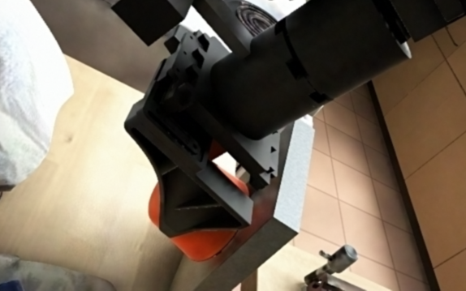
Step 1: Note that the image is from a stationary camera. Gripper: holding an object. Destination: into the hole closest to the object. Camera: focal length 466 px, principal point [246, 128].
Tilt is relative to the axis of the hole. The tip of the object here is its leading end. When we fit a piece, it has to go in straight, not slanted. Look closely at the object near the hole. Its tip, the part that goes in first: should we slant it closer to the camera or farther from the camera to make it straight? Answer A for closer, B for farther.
A

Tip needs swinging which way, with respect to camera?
Toward the camera.

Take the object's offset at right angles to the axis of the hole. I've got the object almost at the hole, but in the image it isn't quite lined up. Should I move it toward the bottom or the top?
top

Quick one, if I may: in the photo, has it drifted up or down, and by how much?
Down, 12 mm

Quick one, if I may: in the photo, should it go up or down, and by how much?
Up, 12 mm

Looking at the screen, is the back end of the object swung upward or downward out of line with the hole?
upward

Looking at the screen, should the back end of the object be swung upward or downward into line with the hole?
downward

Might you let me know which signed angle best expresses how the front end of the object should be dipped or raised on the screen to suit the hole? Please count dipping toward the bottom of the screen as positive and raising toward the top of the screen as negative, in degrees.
-2°
